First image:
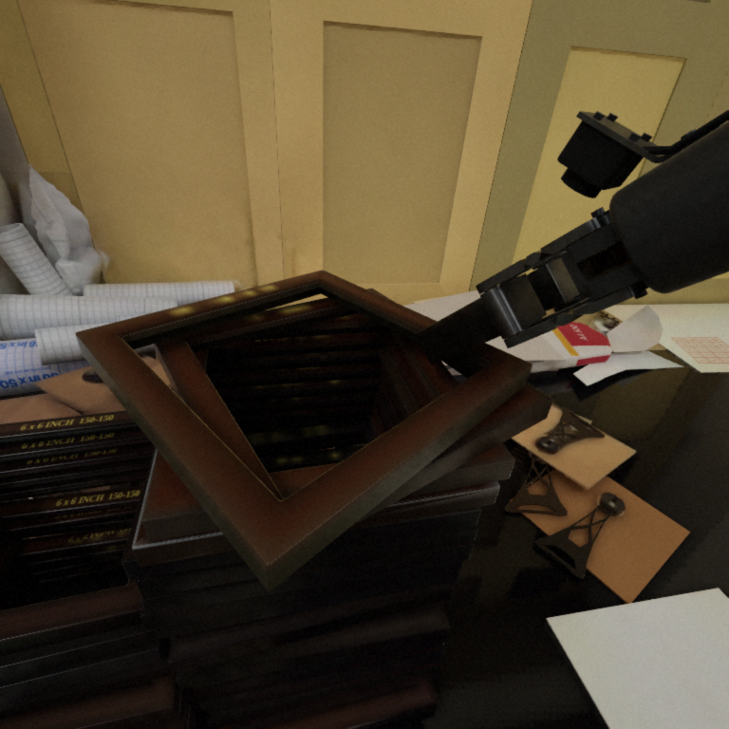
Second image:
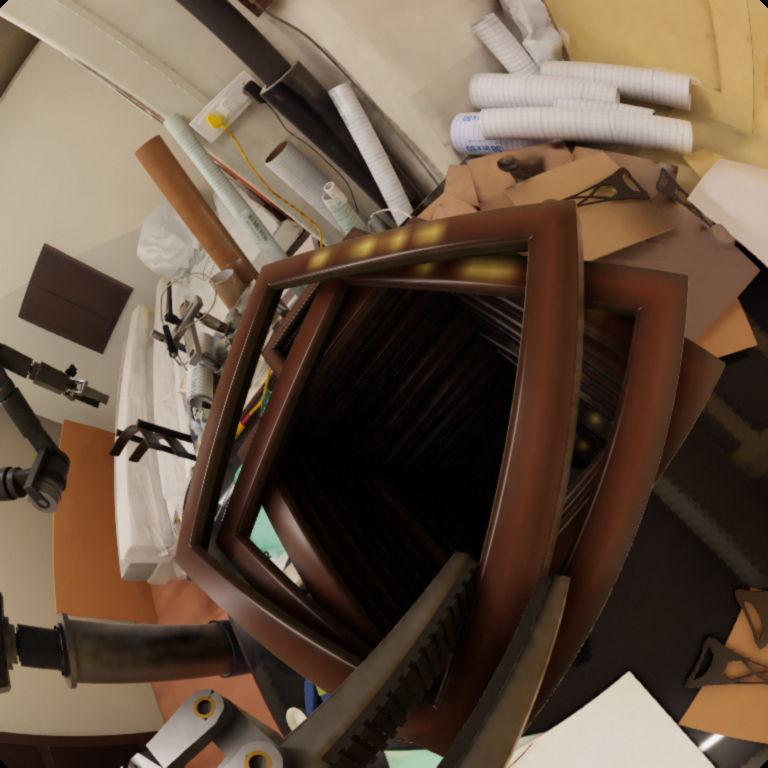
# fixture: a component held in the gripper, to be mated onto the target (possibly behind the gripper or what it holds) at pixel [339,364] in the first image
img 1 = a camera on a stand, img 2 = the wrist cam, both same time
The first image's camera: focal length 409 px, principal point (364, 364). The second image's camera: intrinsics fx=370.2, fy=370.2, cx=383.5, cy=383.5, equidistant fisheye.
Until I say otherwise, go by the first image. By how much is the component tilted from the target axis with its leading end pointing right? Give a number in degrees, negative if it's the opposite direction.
-1
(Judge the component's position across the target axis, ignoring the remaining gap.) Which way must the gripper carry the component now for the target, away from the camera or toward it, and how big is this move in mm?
Away from the camera, 13.1 mm.
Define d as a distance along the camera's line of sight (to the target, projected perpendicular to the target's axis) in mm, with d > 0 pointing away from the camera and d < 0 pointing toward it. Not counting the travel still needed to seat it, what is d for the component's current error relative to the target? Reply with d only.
-13.1
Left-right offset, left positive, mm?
18.7 mm
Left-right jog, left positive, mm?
-18.7 mm
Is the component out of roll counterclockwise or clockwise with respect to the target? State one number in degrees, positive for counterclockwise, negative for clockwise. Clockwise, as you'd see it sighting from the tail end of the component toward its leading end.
11
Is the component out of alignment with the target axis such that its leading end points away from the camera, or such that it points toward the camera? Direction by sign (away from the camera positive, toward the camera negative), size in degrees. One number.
0
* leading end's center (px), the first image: (307, 370)
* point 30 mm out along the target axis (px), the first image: (341, 320)
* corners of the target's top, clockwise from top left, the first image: (150, 334), (372, 286), (555, 398), (259, 554)
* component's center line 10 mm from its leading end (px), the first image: (307, 355)
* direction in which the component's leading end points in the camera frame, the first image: [-0.07, 0.84, 0.54]
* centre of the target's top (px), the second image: (390, 455)
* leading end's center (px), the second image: (340, 439)
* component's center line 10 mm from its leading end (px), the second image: (323, 433)
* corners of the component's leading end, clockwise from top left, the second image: (279, 277), (582, 224), (485, 745), (195, 563)
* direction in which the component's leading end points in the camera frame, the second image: [0.55, 0.33, 0.76]
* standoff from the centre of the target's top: 4.3 mm
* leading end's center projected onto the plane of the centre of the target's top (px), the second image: (347, 441)
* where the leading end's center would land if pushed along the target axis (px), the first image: (307, 376)
